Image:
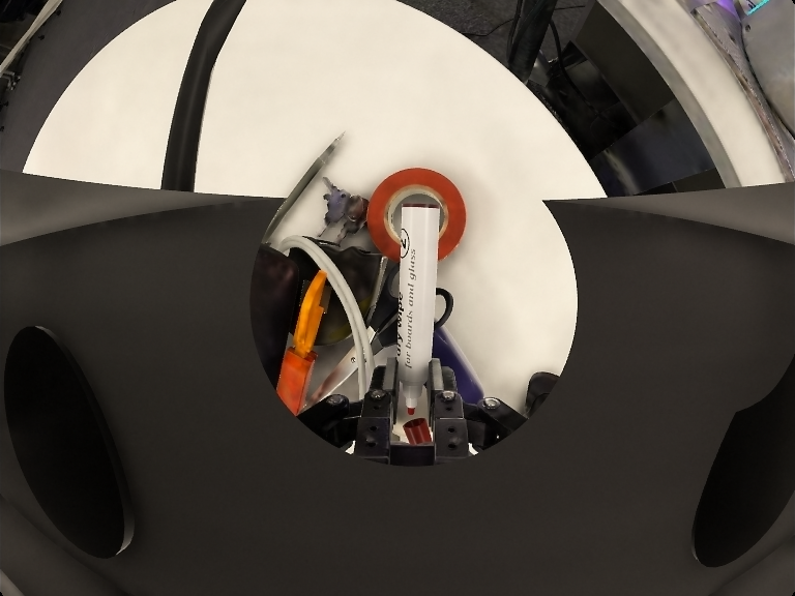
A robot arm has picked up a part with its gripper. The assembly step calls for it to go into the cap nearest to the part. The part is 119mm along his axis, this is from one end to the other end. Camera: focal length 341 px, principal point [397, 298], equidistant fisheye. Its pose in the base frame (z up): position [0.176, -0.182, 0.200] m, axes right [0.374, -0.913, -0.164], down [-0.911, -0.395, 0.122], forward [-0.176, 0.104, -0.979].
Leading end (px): [410, 414]
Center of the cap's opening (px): [414, 422]
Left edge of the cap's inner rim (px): [404, 426]
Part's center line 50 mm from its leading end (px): [415, 335]
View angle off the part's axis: 57 degrees
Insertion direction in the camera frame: [0.31, 0.95, -0.04]
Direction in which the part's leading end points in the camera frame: [-0.03, 0.97, 0.23]
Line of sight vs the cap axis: 72 degrees
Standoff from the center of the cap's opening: 0.65 cm
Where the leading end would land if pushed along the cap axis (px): [414, 423]
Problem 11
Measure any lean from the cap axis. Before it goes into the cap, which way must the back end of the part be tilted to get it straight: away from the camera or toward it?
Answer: The back end must be tilted 18° away from the camera.
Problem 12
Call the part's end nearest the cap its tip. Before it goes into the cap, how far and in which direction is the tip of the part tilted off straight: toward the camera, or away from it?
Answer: 18° away from the camera
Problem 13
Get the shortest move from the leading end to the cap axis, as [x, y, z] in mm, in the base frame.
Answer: [-0.3, 0.0, -1.9]
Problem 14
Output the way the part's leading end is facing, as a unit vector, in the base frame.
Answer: [-0.94, -0.33, -0.10]
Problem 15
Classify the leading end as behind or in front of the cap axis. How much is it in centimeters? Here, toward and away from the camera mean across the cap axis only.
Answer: In front, 0.19 cm
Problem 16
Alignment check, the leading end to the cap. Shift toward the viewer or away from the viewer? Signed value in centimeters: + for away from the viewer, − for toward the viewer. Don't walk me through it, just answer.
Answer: 0.19
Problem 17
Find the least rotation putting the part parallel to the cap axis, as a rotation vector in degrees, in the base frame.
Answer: [-6, 10, 22]
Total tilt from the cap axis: 25 degrees
